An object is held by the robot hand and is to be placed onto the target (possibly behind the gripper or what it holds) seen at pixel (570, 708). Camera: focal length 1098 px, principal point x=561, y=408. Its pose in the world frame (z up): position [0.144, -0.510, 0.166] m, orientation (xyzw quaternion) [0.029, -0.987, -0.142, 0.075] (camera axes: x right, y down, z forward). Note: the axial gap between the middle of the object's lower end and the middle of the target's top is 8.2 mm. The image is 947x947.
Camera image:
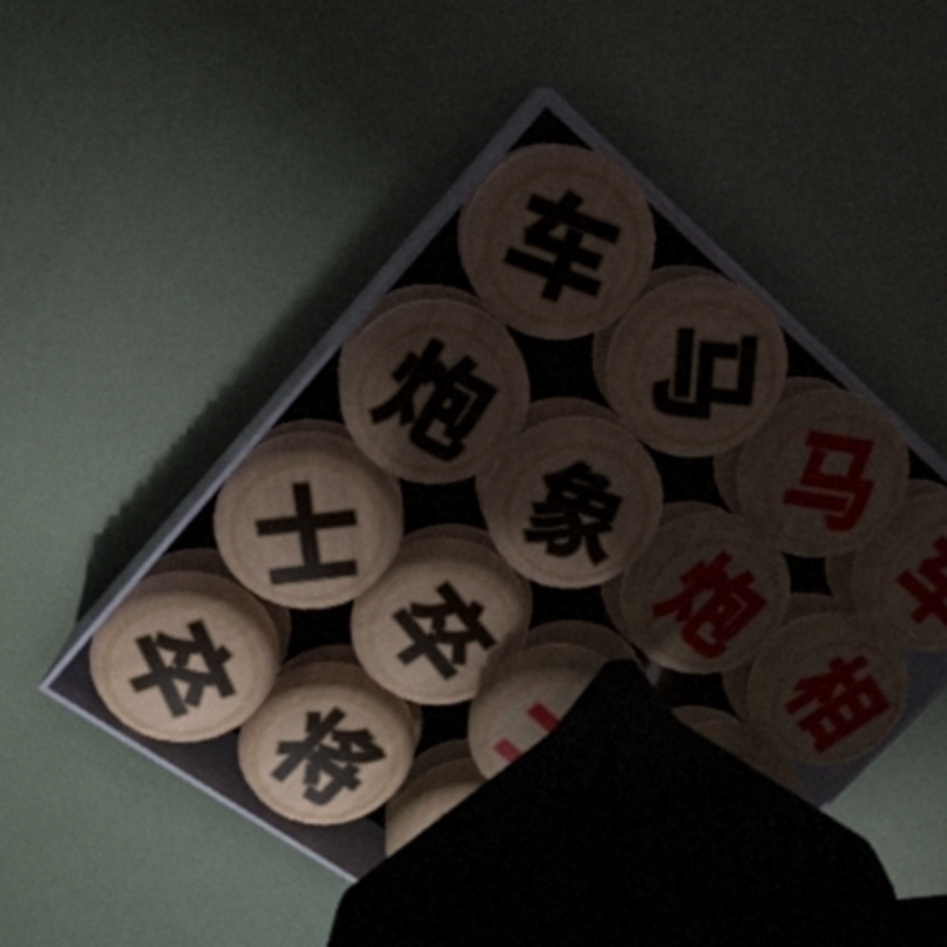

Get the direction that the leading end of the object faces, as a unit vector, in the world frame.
[-0.09, -0.02, -1.00]

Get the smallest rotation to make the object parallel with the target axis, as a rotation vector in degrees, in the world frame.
[1, -5, 0]

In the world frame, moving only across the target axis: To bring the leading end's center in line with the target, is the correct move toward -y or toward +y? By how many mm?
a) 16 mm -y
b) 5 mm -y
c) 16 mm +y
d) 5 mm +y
d

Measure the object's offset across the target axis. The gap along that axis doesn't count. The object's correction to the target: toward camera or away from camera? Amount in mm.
Away from camera, 6 mm.

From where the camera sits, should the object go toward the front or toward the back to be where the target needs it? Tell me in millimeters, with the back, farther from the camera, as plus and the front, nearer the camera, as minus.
+6 mm

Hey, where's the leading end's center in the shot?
x=555, y=711

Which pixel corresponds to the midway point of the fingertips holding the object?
x=625, y=696

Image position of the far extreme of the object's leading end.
x=573, y=779

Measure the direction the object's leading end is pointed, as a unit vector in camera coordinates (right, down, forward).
[-0.05, -0.30, 0.95]

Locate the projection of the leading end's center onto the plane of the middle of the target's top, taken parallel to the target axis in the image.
x=548, y=683
